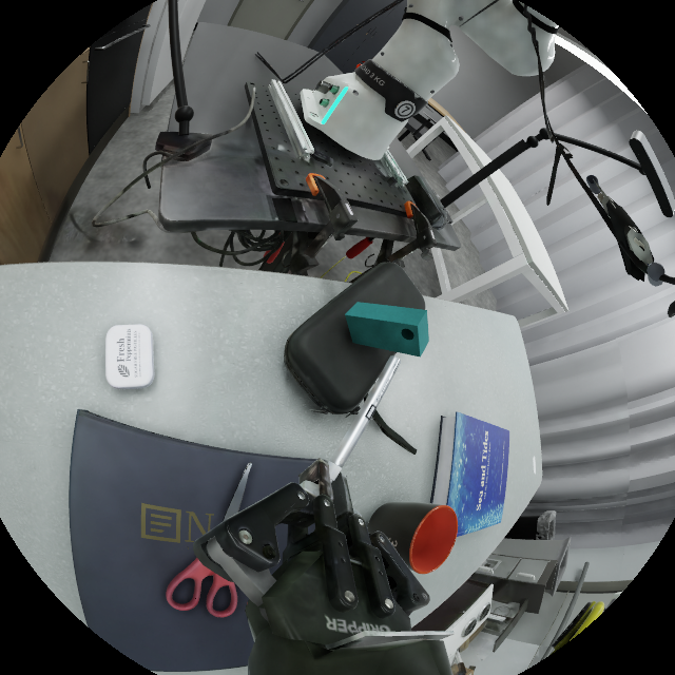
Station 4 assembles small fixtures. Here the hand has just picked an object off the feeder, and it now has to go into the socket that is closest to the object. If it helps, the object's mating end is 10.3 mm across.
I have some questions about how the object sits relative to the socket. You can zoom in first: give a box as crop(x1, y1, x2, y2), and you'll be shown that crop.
crop(340, 290, 450, 400)
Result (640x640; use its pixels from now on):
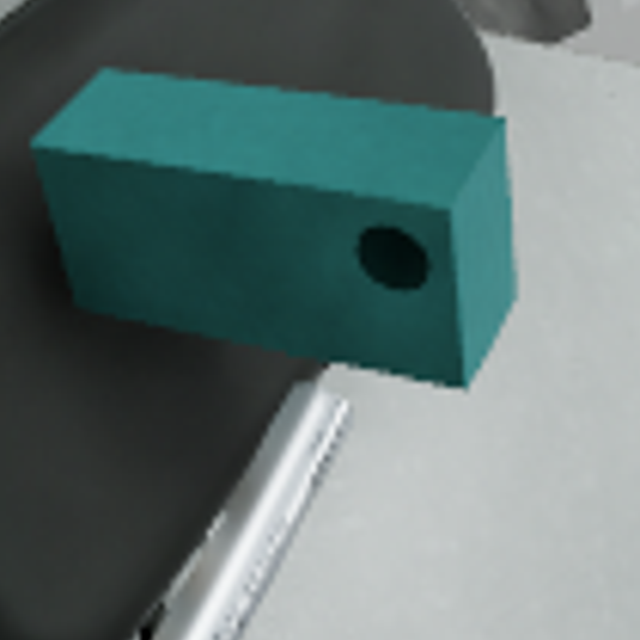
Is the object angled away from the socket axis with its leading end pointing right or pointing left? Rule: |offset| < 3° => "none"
left
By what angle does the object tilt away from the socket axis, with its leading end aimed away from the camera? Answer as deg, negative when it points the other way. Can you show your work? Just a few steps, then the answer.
If it were straight, the object would be seen about 50° from end-on
It's seen about 58° from end-on
Its back end leans 58 - 50 = 8° away from the camera, so its leading end points towards the camera
Answer: -8
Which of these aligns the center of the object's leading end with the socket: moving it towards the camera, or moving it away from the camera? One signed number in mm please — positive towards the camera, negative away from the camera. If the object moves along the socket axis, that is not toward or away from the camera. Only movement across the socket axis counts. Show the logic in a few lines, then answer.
Leading end at [323, 404], socket at [392, 258]
Gap along the axis ≈ 25.3 mm
Pushed straight in, it lands at [390, 298]
Its miss has a component of 34.2 px away from the camera
Scale that way ≈ 4.62 px/mm
Offset = 34.2 / 4.62 = 7.4 mm
Answer: 7.4
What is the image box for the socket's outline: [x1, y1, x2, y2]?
[356, 225, 429, 291]
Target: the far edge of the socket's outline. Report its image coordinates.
[377, 283]
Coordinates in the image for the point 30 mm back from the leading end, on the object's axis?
[233, 572]
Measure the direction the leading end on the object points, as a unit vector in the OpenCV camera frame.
[0.51, -0.71, 0.49]
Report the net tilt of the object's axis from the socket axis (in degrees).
9°
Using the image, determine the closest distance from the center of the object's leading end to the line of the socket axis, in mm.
8.0 mm
